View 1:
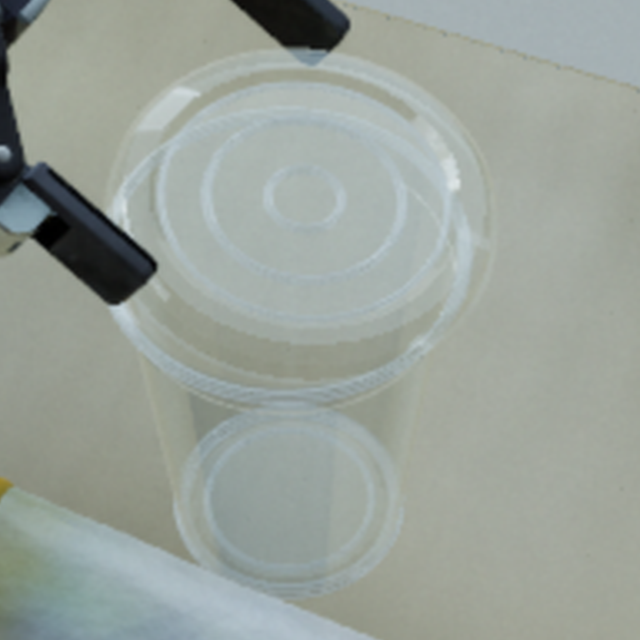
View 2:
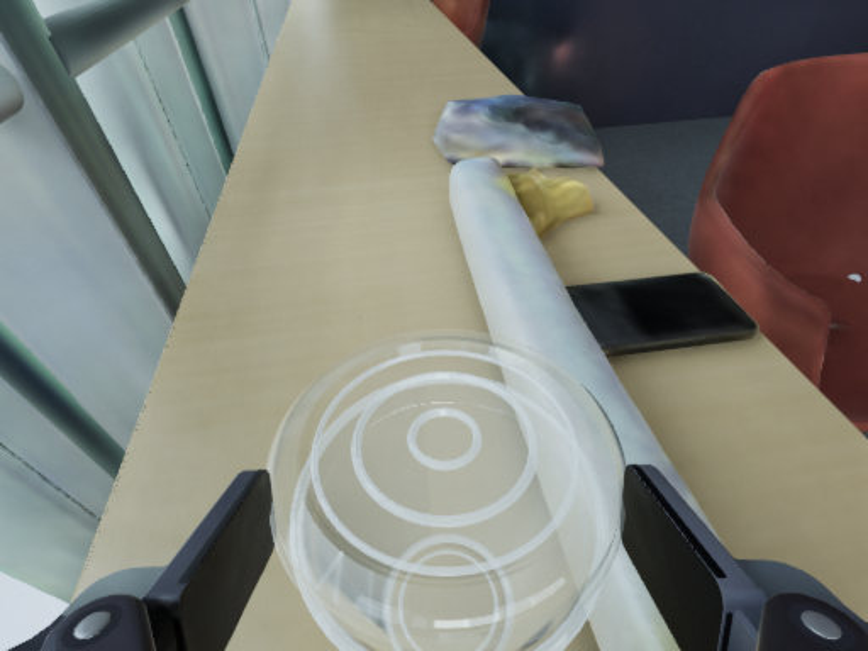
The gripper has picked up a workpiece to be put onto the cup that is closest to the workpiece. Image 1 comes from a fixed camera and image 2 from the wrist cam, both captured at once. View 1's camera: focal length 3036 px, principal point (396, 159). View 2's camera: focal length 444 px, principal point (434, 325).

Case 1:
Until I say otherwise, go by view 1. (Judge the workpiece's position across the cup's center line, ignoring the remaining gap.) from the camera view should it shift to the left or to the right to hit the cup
to the left
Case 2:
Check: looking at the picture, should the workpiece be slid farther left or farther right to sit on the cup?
Farther left
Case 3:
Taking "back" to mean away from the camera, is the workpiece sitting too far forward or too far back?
too far forward
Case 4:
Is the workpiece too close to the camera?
Yes.
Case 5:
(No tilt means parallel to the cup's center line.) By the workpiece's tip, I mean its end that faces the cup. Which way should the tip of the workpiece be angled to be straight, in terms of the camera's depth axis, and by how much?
Toward the camera, 3°
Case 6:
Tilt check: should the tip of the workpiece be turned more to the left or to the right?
right
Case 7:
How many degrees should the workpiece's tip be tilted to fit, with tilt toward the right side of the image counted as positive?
5°
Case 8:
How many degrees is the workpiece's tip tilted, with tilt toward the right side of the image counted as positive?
-5°
